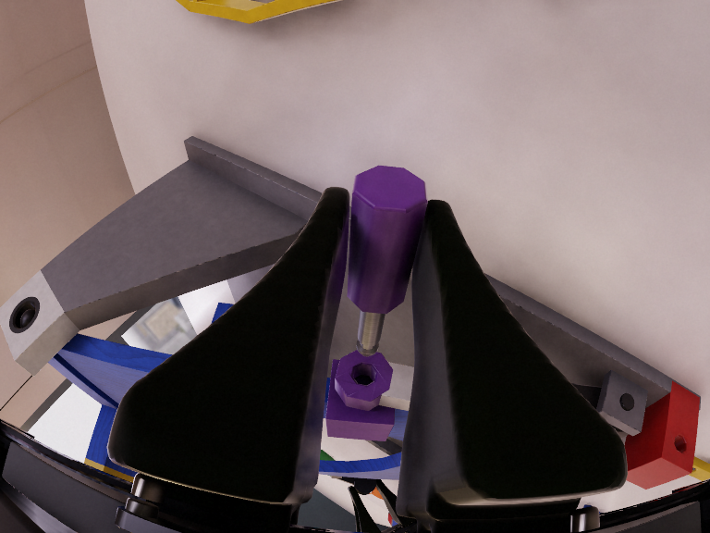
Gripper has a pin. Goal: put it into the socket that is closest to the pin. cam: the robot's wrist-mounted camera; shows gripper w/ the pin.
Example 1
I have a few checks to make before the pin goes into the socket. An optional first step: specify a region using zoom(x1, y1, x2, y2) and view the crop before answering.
zoom(310, 300, 420, 410)
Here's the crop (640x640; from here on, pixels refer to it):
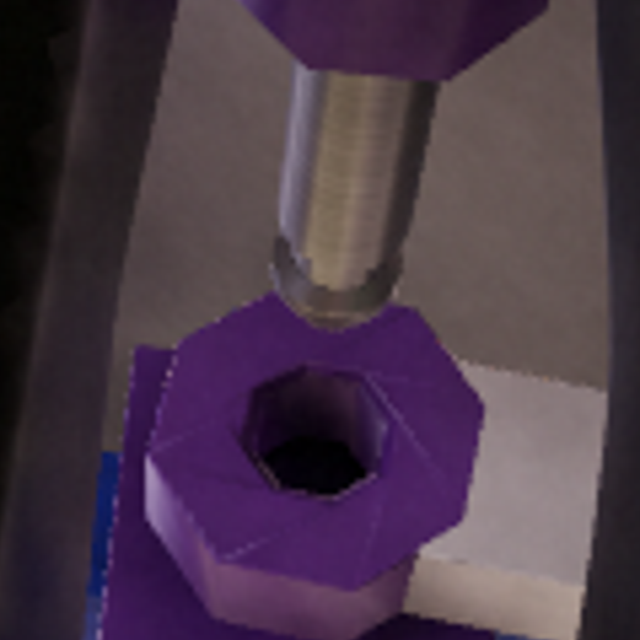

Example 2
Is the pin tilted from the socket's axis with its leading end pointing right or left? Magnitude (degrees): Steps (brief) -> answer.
Leading end at [330, 303]
30 mm back along its center line: [371, 38]
If it were straight, that would be at [365, 29]
The difference has a component of 7.4 px right
At about 19.07 px/mm, that's 7.4 / 19.07 = 0.4 mm
Its tail end leans asin(0.4 / 30) = 1° that way, so its leading end points left
So: 1 degree left

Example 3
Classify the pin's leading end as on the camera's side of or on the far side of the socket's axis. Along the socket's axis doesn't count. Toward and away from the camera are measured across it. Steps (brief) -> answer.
Leading end at [330, 303], socket at [319, 432]
Gap along the axis ≈ 11.8 mm
Pushed straight in, it lands at [320, 384]
Its miss has a component of 47.8 px away from the camera
Scale that way ≈ 13.03 px/mm
Offset = 47.8 / 13.03 = 3.7 mm
So: far side
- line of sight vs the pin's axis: 28 degrees
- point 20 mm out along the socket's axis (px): [338, 291]
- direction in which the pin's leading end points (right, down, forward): [-0.04, 0.65, 0.76]
